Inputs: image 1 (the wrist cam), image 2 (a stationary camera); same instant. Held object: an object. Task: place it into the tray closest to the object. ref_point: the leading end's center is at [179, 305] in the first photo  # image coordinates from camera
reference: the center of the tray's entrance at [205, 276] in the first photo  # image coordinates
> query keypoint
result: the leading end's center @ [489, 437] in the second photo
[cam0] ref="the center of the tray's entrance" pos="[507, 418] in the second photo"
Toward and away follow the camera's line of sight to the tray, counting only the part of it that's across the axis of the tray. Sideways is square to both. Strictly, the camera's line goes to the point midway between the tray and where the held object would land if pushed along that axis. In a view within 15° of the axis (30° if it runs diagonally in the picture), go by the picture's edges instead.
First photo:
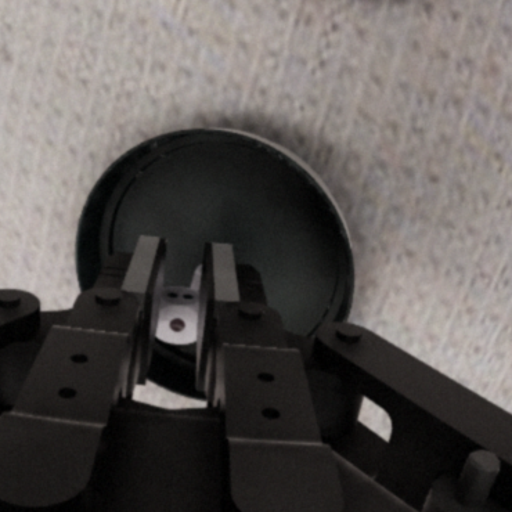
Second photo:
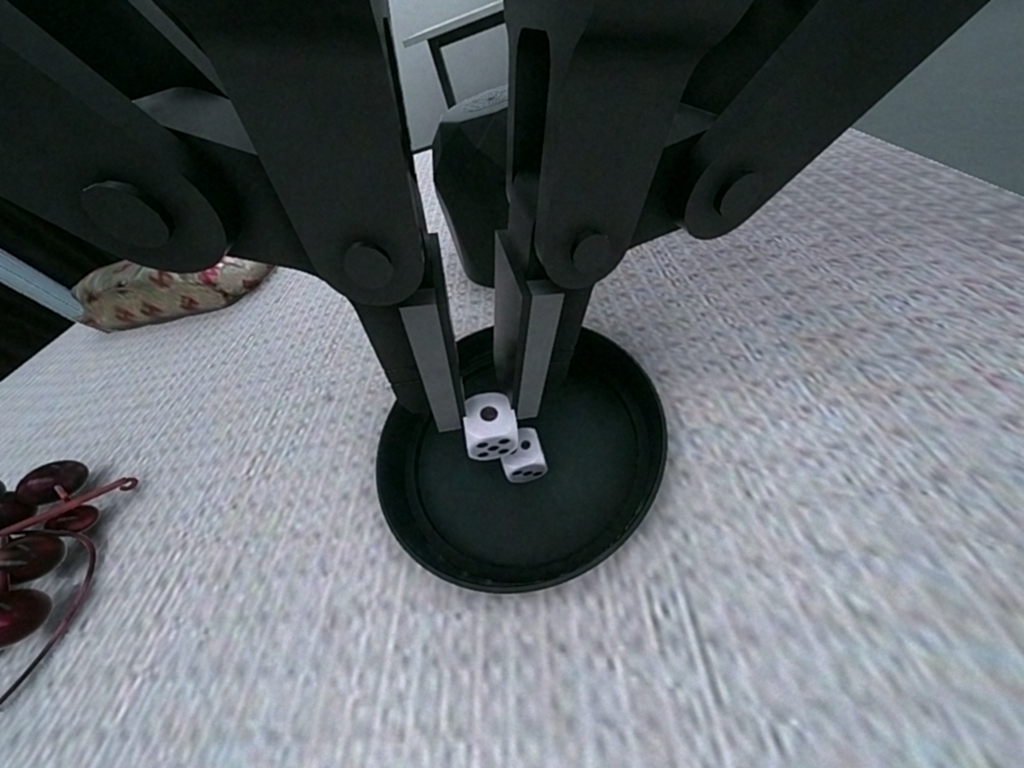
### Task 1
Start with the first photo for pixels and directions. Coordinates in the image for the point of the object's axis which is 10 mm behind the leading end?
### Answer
[177, 322]

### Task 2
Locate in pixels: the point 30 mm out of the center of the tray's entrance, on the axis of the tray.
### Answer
[169, 318]

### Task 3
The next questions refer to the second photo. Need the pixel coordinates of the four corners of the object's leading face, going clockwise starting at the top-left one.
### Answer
[464, 422], [507, 415], [516, 454], [469, 463]

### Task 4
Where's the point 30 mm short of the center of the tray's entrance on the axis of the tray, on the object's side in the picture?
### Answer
[471, 345]

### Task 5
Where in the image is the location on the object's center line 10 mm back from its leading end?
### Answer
[489, 417]

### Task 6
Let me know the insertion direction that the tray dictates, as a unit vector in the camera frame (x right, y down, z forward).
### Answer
[0.23, 0.58, 0.78]

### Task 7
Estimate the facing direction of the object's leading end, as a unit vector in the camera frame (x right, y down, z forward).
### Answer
[-0.05, 0.61, 0.79]

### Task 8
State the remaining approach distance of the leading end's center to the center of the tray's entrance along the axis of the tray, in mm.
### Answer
5.7 mm

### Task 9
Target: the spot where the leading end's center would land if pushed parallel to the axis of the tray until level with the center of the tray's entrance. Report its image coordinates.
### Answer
[495, 447]

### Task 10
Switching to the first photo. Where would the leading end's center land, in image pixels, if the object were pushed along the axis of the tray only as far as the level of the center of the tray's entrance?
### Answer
[185, 297]

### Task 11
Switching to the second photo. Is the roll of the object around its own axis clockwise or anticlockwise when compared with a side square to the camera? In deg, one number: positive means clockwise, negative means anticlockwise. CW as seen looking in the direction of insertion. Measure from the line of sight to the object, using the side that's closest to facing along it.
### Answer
-8

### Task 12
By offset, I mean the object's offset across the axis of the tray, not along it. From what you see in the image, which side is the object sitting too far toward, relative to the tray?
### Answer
The left

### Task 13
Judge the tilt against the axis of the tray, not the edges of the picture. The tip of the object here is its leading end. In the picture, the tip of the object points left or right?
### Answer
left

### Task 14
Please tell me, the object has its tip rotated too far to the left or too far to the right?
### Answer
Too far to the left.

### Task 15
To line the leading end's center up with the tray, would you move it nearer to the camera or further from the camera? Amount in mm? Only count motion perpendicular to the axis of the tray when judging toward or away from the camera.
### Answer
6.1 mm further

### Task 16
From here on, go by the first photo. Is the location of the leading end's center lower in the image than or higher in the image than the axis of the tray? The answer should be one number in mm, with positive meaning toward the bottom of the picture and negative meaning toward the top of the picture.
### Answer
7.1

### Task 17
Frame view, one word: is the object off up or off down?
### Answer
down
